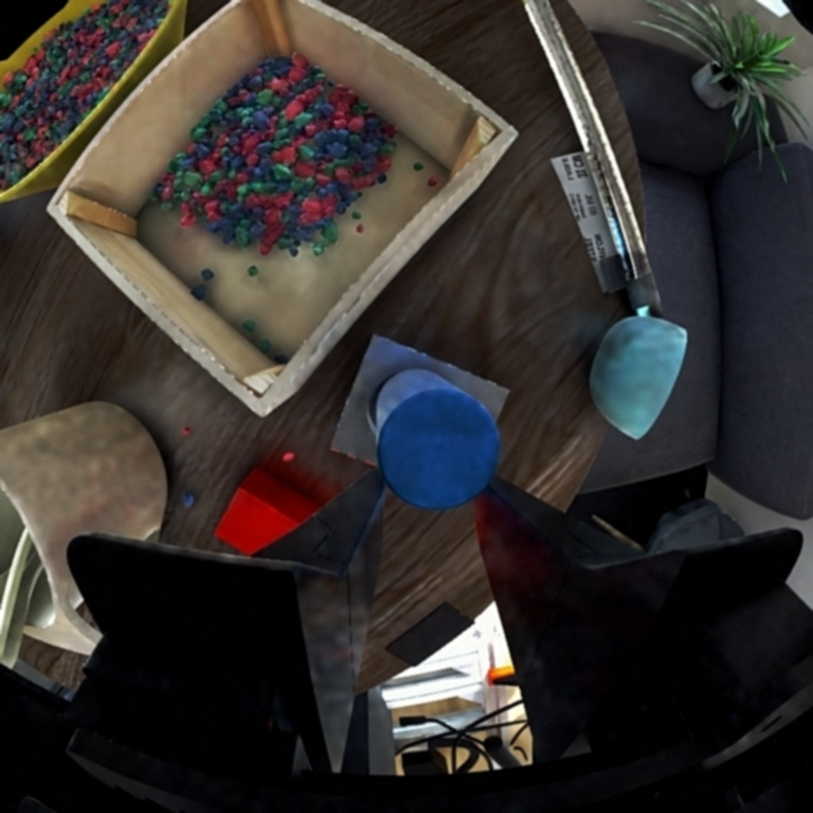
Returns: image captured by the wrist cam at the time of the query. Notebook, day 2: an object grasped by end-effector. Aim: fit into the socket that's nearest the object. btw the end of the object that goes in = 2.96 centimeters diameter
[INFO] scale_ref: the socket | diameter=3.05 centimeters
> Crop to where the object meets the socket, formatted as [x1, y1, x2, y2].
[290, 310, 480, 500]
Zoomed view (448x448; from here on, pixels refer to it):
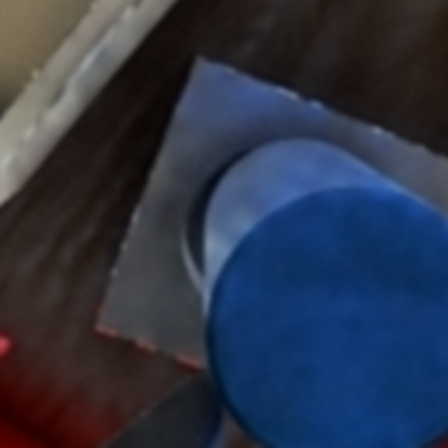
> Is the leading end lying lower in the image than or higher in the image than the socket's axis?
Higher
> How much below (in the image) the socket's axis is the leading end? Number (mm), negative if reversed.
-1.9
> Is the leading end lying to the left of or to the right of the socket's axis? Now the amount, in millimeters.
Right, 3.0 mm
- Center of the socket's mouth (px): [277, 240]
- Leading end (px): [297, 231]
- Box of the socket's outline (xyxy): [183, 146, 370, 330]
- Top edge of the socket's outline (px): [277, 145]
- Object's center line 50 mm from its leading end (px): [343, 309]
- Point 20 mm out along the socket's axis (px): [289, 267]
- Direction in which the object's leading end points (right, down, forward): [-0.07, -0.16, 0.98]
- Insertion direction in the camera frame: [-0.08, -0.17, 0.98]
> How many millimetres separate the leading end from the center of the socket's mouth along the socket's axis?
Unclear when looking along the axis: roughly 0 to 12 mm. A side view would help.
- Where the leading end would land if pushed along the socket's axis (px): [296, 228]
